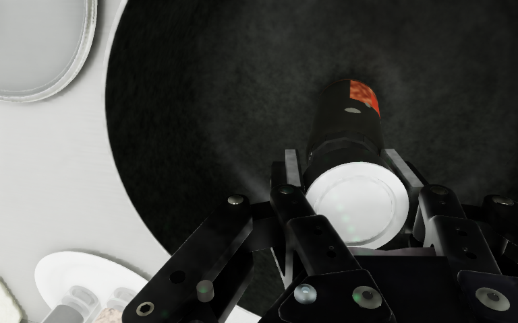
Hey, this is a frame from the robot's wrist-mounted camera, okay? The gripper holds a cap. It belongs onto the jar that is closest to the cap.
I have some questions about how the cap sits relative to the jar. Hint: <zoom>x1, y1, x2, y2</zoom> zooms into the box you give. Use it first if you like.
<zoom>240, 80, 400, 240</zoom>
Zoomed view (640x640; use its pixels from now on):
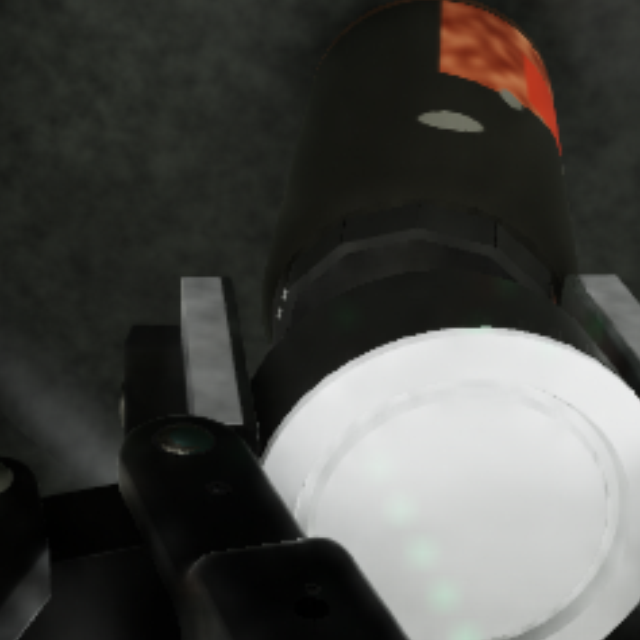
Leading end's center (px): (423, 445)
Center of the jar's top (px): (413, 354)
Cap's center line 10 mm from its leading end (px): (444, 492)
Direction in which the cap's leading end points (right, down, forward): [0.03, -0.40, 0.92]
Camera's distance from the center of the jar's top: 17.0 cm
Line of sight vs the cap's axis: 31°
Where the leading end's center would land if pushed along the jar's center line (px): (427, 332)
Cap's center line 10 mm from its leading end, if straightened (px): (421, 503)
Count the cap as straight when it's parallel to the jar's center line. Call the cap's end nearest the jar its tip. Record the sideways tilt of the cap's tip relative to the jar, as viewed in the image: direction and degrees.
Left, 13°
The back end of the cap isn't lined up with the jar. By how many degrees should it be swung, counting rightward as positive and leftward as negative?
-13°
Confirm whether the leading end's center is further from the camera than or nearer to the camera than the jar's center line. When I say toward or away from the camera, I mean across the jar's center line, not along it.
Nearer
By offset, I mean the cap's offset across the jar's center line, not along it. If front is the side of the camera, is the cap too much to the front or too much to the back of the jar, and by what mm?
Too much to the front, 3.4 mm.
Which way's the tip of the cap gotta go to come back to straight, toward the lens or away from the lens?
Toward
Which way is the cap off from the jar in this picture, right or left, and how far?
Right, 1.5 mm
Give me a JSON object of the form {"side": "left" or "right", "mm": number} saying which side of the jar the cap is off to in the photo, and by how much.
{"side": "right", "mm": 1.5}
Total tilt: 15°
